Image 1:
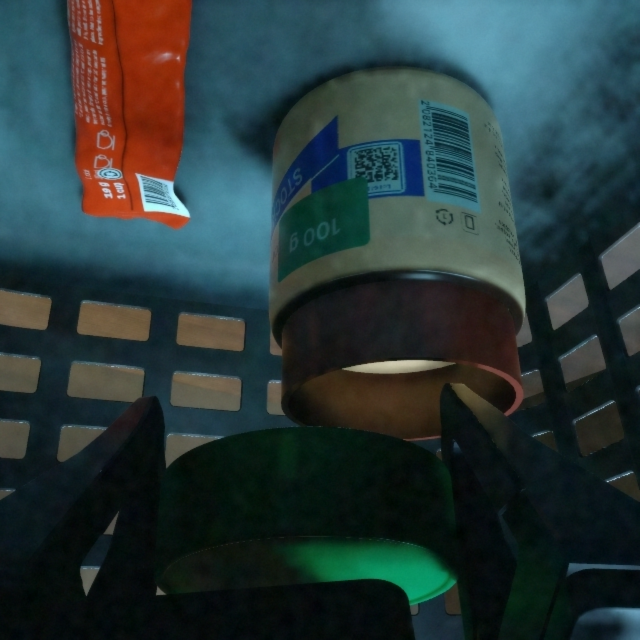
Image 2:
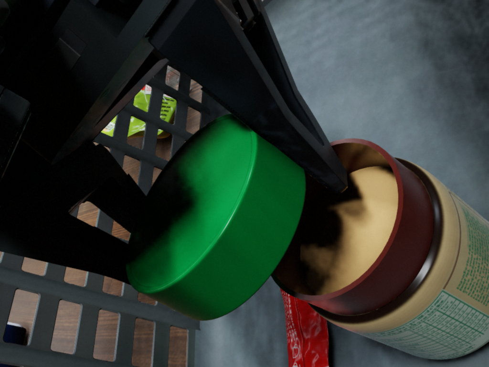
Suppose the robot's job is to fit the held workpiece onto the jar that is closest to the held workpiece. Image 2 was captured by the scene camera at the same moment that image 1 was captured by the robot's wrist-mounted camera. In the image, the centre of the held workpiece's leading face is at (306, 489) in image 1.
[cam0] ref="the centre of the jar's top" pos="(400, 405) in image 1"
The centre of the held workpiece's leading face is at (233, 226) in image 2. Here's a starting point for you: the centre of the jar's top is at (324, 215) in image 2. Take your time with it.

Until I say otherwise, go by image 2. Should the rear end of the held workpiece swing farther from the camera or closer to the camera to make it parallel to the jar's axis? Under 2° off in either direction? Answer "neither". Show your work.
If it were straight, the held workpiece would be seen about 54° from end-on
It's seen about 60° from end-on
Its rear end leans 60 - 54 = 6° farther from the camera, so its leading end points closer to the camera
So: Closer
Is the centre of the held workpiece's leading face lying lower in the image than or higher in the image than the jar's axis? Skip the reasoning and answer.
Lower
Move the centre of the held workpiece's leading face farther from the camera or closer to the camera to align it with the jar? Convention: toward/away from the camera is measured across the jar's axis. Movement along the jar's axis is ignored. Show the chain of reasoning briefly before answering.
Image 2: leading end at (233, 226), jar at (324, 215)
Image 1: leading end at (306, 489), jar at (400, 405)
Let g be the gap along the axis, d the offset away from image 2's camera, and s the offset downward in image 2
s ≈ 18.2 mm
In image 2 it looks 24.5 mm out along the axis: 0.71 g + 0.71 d - 0.05 s = 24.5
In image 1 it looks 18.3 mm out along the axis: 0.94 g - 0.31 d + 0.14 s = 18.3
Solving: g = 21.5 mm, d = 14.3 mm
So: Closer
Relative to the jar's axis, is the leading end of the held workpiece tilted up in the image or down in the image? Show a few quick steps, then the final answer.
Leading end at (233, 226)
20 mm back along its center line: (187, 198)
If it were straight, that would be at (187, 204)
The difference has a component of 5.3 px up in the image
At about 3.14 px/mm, that's 5.3 / 3.14 = 1.7 mm
Its rear end leans asin(1.7 / 20) = 5° that way, so its leading end points down in the image
So: Down
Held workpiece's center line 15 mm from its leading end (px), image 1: (307, 555)
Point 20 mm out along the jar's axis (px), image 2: (286, 192)
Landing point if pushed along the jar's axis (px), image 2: (276, 247)
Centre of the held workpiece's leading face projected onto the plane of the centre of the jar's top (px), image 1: (307, 401)
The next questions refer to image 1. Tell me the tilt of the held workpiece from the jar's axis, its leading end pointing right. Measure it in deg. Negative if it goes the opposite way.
-1
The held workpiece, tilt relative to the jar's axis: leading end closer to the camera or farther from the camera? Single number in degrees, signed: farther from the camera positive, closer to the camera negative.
8
